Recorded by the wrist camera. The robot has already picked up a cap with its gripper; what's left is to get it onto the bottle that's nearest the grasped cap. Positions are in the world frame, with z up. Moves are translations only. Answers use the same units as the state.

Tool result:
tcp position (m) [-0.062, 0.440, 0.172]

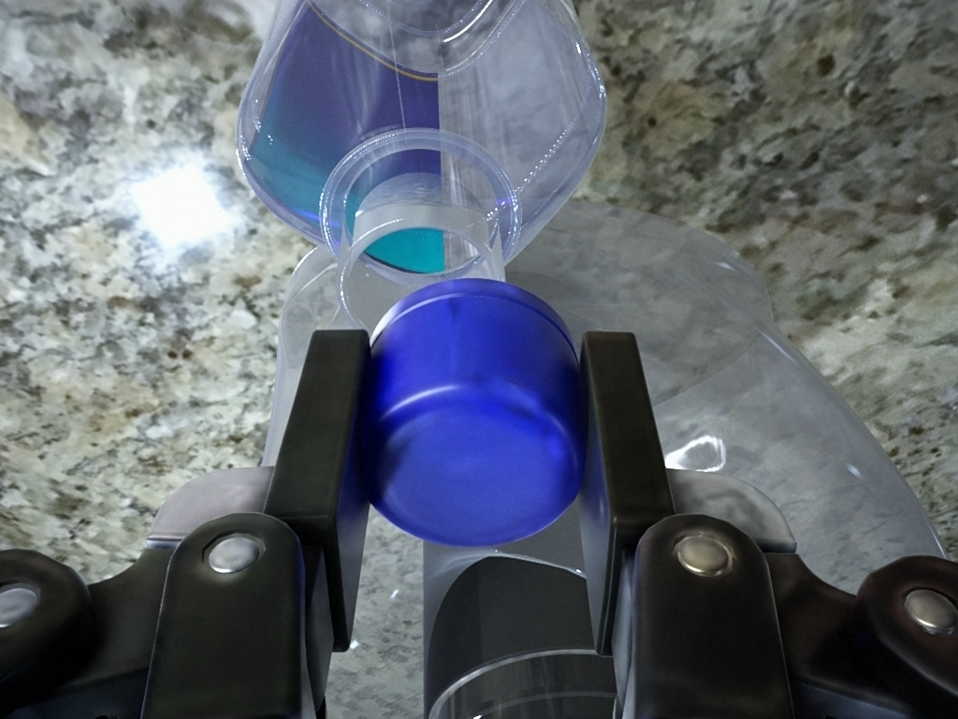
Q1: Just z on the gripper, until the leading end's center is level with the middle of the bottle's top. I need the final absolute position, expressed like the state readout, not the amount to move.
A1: [-0.062, 0.440, 0.163]
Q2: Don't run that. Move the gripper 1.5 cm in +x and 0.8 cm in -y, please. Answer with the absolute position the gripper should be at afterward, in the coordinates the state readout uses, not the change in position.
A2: [-0.047, 0.432, 0.172]
